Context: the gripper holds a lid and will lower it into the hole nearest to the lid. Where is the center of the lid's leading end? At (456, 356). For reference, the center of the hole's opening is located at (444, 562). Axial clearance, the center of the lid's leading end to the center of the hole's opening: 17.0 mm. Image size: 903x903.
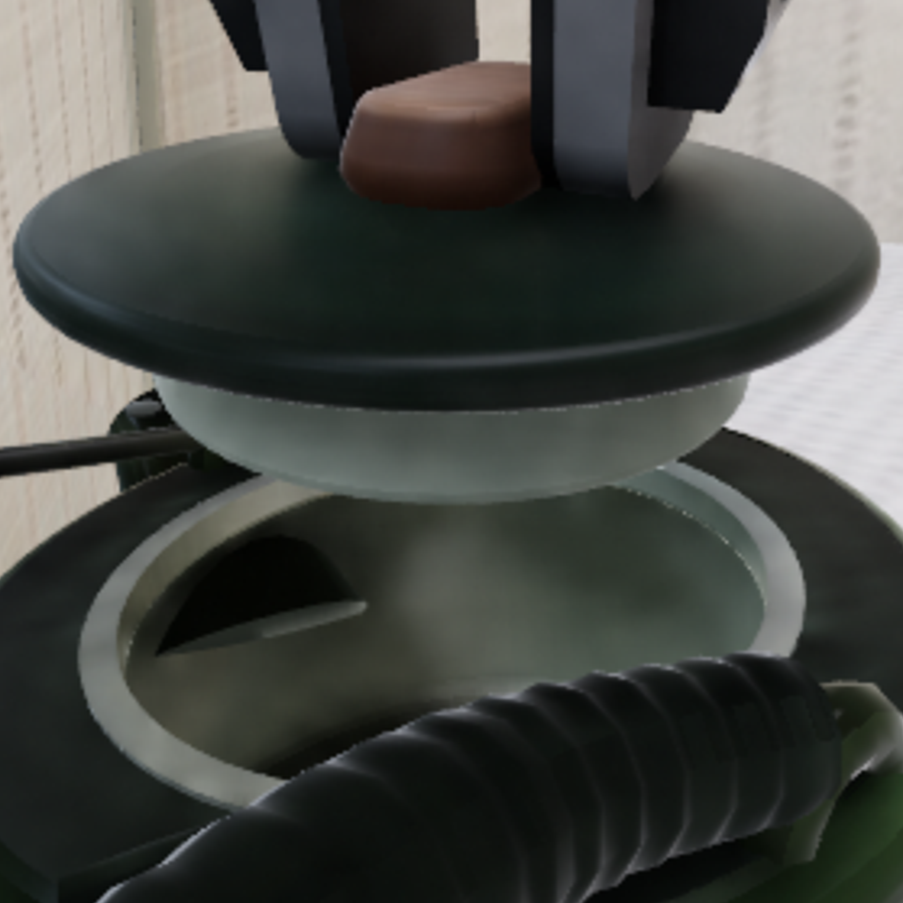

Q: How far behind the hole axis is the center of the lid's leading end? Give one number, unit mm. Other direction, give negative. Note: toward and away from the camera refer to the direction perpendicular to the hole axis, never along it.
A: 4
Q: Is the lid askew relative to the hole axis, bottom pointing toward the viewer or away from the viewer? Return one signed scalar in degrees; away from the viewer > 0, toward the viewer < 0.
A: 6
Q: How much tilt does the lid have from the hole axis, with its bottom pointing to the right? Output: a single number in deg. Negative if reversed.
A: -4
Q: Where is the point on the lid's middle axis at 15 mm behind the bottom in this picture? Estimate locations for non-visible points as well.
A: (455, 172)
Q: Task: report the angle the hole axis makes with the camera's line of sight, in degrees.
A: 60
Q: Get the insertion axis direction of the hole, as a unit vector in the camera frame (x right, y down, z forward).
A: [0.06, 0.91, 0.41]
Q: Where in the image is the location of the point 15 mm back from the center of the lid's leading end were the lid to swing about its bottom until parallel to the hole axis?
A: (440, 168)
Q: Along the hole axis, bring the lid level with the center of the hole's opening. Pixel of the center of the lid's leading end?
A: (471, 537)
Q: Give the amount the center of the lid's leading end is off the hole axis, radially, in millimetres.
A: 5
